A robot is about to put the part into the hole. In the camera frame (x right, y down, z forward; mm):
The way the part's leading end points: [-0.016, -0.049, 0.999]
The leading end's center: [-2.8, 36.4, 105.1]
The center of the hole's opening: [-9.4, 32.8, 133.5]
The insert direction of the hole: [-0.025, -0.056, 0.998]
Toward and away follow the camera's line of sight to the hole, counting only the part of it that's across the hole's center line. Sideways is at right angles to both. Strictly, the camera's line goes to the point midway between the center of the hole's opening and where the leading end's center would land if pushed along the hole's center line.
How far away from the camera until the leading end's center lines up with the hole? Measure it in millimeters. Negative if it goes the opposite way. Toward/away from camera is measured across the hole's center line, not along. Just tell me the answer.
-2
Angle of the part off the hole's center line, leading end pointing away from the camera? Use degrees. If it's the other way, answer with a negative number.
0
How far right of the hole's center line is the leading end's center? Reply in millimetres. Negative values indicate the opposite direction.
+6
